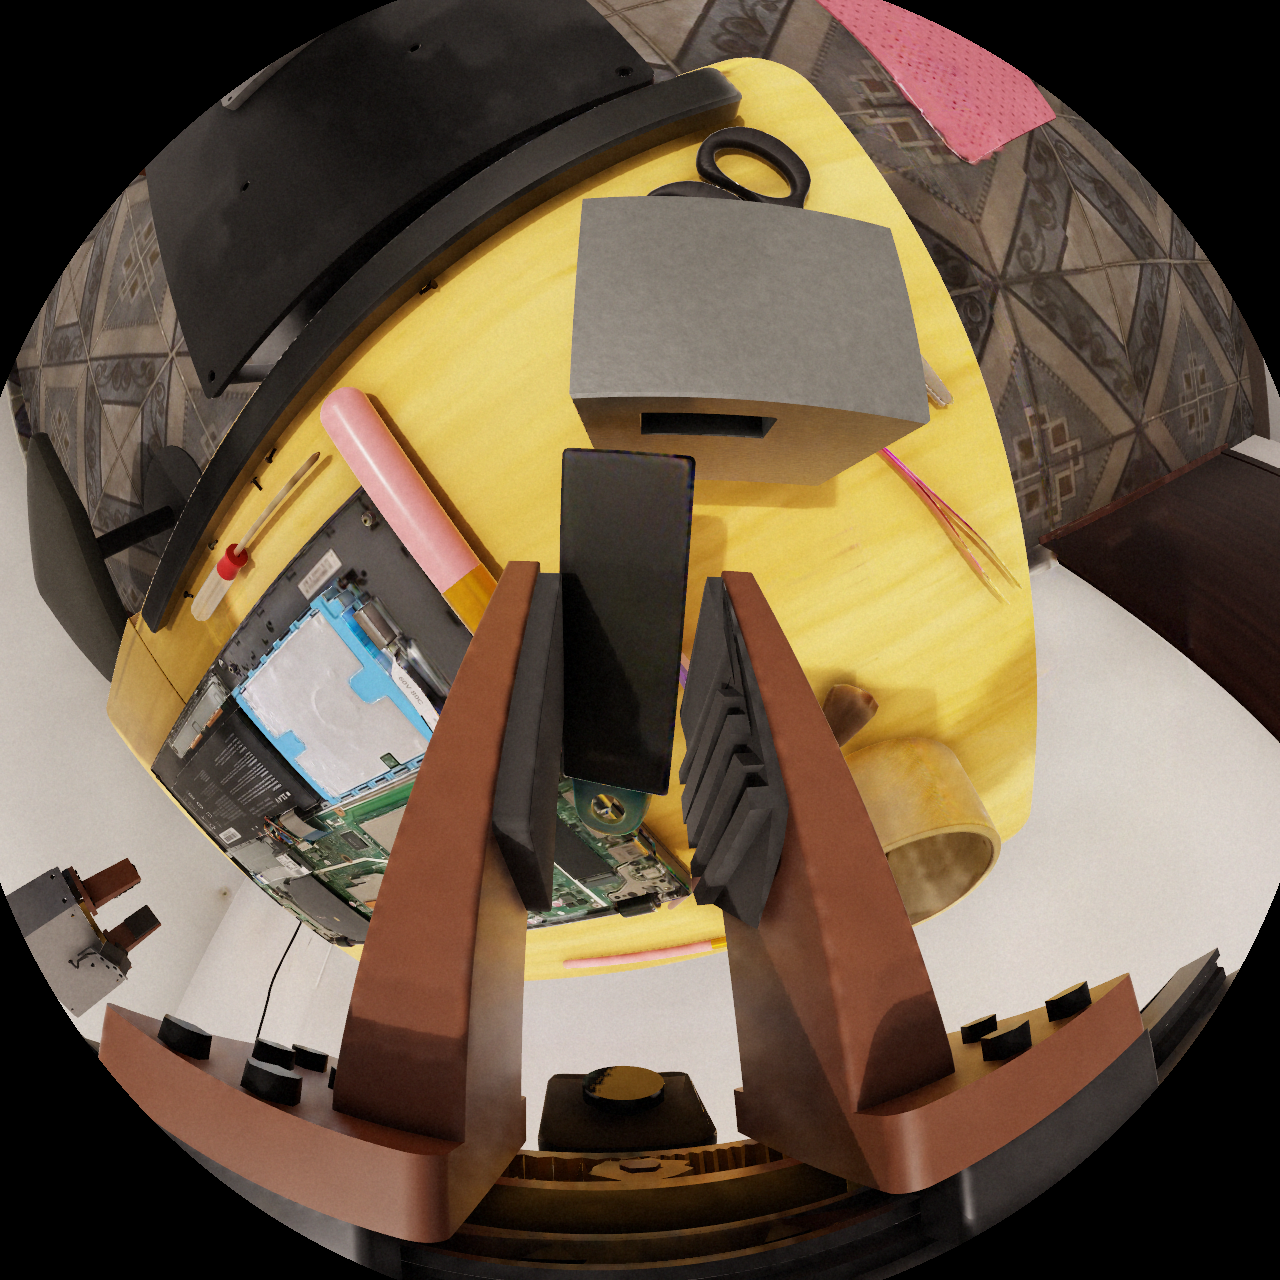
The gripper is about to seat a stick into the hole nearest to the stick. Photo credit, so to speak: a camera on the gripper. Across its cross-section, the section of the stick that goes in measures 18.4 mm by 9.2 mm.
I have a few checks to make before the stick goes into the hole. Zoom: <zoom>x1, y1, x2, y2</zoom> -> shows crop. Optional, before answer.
<zoom>310, 290, 1050, 1030</zoom>
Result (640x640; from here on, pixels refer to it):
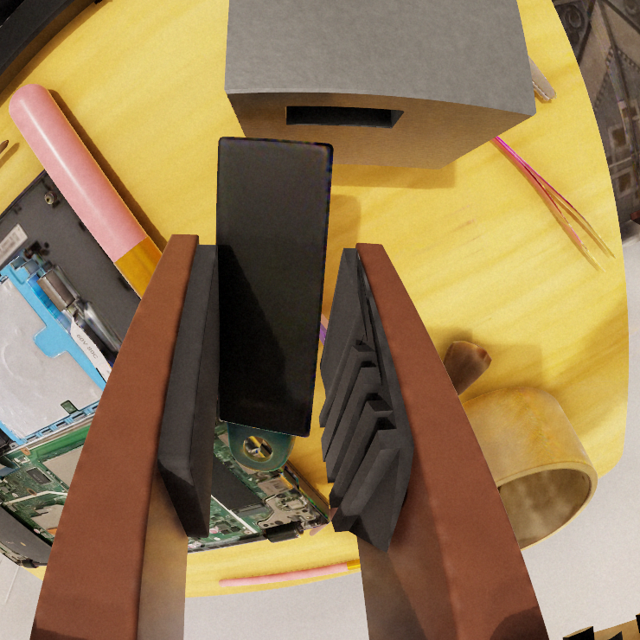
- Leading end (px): x=278, y=139
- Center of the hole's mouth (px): x=342, y=117
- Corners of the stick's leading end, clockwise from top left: x=217, y=136, x=334, y=142, x=333, y=144, x=231, y=138
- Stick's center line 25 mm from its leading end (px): x=269, y=284
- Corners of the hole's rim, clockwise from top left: x=284, y=105, x=405, y=110, x=391, y=128, x=286, y=125
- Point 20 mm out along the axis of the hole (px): x=343, y=234
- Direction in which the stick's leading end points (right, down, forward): [0.07, -0.93, -0.35]
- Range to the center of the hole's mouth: 7.1 cm
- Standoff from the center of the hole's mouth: 4.3 mm
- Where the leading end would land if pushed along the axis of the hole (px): x=278, y=115
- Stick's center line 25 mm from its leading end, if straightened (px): x=277, y=291

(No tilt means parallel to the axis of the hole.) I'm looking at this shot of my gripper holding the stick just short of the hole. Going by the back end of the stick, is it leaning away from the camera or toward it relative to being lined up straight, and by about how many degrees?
Away from the camera, 14°

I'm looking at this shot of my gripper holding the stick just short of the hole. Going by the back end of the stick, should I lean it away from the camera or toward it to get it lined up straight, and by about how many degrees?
Toward the camera, 14°

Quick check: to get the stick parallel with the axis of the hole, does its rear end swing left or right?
Right

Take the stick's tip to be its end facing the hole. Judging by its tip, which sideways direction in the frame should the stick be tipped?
Left

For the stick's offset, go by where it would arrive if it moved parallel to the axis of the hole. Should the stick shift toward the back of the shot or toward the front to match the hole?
Toward the back

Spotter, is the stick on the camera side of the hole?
Yes

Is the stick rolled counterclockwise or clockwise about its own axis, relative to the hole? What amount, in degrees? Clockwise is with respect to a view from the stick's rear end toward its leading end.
Counterclockwise, 4 degrees

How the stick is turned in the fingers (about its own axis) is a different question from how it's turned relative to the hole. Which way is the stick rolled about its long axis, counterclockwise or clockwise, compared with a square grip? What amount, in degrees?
Counterclockwise, 10 degrees
